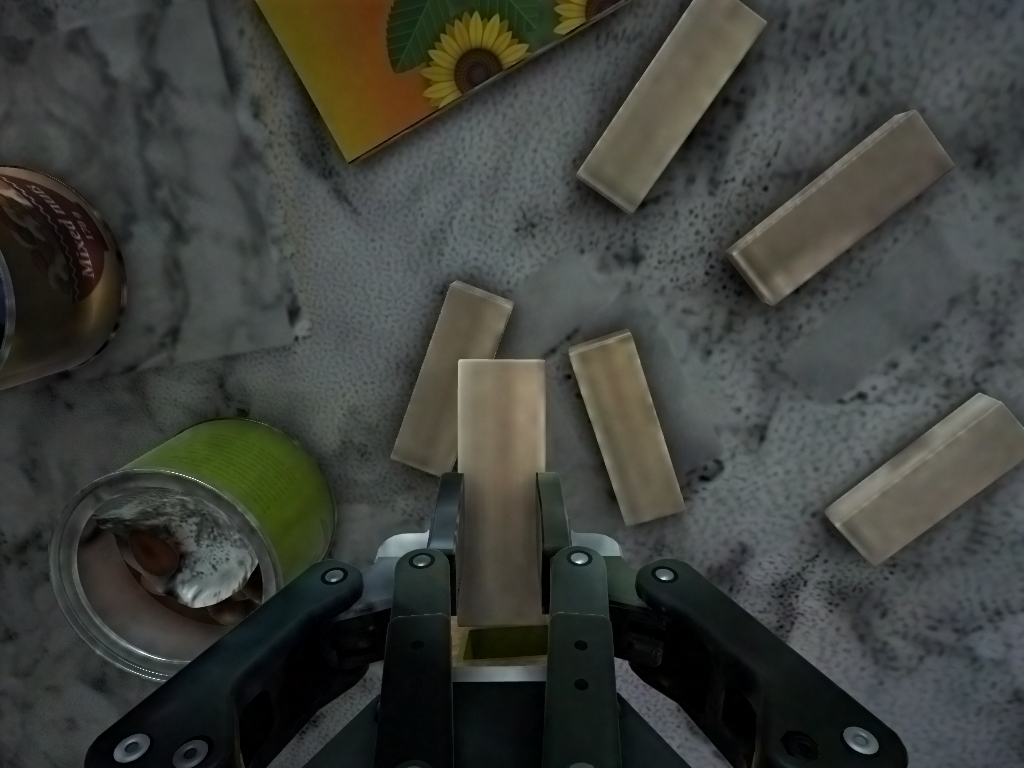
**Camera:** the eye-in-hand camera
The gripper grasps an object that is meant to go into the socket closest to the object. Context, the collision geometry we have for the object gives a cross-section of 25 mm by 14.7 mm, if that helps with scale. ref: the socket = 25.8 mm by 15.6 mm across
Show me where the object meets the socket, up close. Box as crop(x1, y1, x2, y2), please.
crop(240, 318, 690, 768)
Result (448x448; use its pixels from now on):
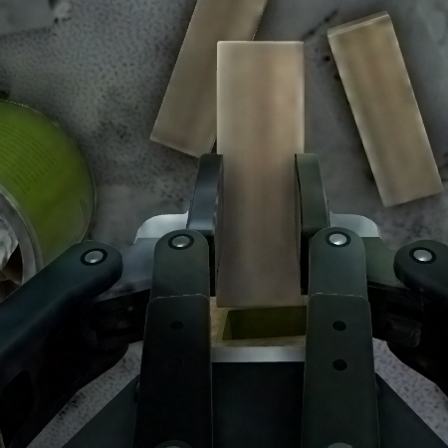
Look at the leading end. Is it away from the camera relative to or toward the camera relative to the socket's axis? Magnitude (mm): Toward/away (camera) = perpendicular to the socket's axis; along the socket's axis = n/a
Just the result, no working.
Toward, 10.1 mm
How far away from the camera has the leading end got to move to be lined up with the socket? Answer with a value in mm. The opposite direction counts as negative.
+10.1
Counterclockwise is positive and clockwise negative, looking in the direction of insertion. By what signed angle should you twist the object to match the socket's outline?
-8°
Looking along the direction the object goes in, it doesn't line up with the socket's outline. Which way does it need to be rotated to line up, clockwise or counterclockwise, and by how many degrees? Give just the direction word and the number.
clockwise 8
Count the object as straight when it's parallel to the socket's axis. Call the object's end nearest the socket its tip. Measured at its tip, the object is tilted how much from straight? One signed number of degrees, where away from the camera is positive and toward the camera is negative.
-14°
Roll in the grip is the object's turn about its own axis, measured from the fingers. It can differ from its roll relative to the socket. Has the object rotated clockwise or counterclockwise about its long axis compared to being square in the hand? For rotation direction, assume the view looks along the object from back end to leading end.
Counterclockwise
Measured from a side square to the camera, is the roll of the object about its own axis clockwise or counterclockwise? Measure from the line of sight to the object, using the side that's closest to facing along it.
Counterclockwise
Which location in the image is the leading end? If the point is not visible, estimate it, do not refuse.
(259, 299)
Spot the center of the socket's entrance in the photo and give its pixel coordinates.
(265, 322)
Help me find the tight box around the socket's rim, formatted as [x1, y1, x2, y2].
[221, 305, 307, 340]
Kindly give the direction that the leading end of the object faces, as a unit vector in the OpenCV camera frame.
[0.00, 1.00, -0.01]
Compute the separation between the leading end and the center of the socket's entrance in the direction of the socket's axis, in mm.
14.7 mm
